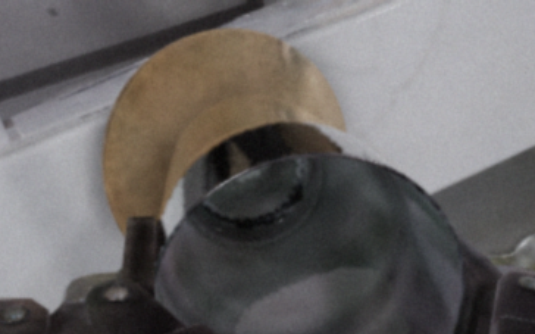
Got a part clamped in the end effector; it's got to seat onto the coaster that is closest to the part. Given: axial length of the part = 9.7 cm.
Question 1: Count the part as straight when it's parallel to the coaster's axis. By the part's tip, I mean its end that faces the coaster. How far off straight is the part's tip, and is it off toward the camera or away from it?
10.9°, away from the camera
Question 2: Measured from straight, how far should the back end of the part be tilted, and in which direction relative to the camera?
10.9°, away from the camera
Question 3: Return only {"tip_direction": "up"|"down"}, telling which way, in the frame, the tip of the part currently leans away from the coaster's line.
{"tip_direction": "up"}
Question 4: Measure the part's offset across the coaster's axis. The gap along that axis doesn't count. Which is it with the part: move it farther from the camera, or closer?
Move it closer to the camera, 1 mm.
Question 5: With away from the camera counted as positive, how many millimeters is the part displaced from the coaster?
1 mm
